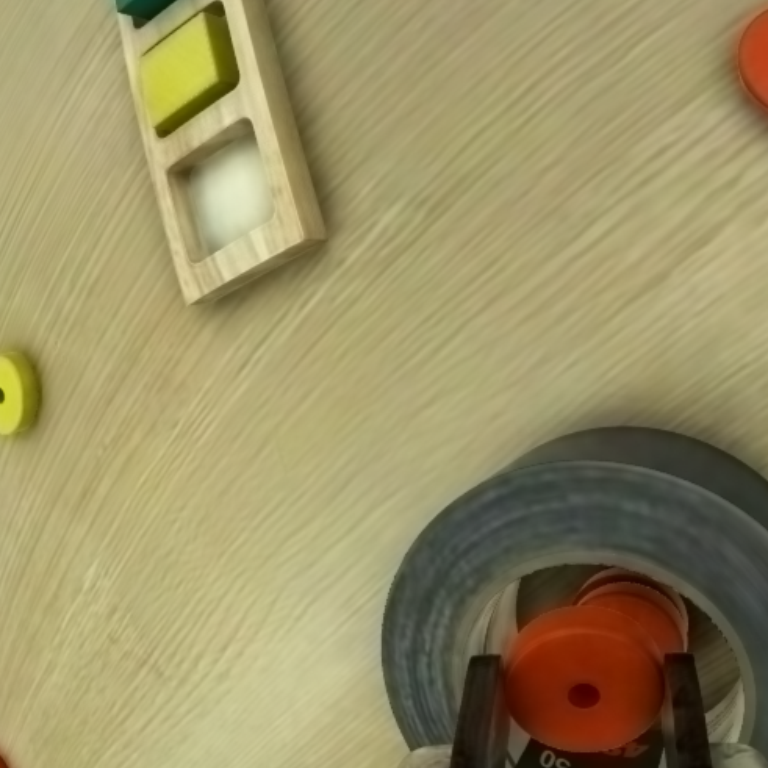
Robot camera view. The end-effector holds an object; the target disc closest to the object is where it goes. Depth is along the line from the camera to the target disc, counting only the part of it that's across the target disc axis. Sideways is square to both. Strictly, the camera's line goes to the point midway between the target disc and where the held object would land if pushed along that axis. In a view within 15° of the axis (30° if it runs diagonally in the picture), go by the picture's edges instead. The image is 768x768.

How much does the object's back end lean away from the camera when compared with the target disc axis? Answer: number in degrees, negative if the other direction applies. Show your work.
Leading end at (584, 668)
10 mm back along its center line: (583, 695)
If it were straight, that would be at (573, 688)
The difference has a component of 2.5 px farther from the camera
At about 3.73 px/mm, that's 2.5 / 3.73 = 0.7 mm
Its back end leans asin(0.7 / 10) = 4° that way, so its leading end points closer to the camera
=> 4
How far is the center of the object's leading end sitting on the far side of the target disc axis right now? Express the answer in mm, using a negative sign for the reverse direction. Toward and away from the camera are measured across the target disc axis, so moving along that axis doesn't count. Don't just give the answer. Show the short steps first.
Leading end at (584, 668), target disc at (621, 651)
Gap along the axis ≈ 40.1 mm
Pushed straight on, it lands at (618, 604)
Its miss has a component of 40.4 px closer to the camera
Scale that way ≈ 3.1 px/mm
Offset = 40.4 / 3.1 = 13.0 mm
=> -13.0
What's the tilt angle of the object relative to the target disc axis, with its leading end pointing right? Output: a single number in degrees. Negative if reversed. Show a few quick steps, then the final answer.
Leading end at (584, 668)
10 mm back along its center line: (583, 695)
If it were straight, that would be at (573, 688)
The difference has a component of 12.4 px right
At about 4.43 px/mm, that's 12.4 / 4.43 = 2.8 mm
Its back end leans asin(2.8 / 10) = 16° that way, so its leading end points left
=> -16
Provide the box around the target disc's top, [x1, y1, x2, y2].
[562, 594, 683, 704]
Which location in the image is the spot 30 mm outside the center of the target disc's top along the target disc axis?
(598, 701)
